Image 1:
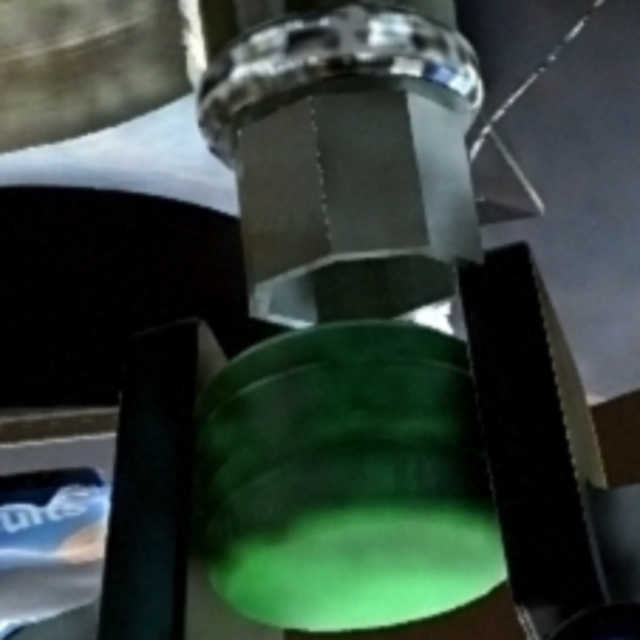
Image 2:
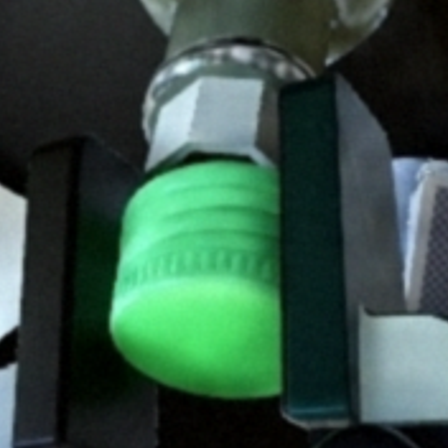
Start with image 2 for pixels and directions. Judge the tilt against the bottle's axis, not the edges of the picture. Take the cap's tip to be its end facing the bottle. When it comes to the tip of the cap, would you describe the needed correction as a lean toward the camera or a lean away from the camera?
Away
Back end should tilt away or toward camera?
toward
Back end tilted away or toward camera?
away
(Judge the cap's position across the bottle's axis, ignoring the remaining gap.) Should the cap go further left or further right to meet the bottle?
left
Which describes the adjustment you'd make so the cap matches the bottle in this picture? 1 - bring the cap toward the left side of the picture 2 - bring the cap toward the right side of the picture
1
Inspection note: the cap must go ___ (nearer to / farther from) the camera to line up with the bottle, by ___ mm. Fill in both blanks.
Farther from, 4 mm
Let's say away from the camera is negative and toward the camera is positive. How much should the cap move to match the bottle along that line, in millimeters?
-4 mm
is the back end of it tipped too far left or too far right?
right
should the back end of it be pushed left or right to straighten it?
left
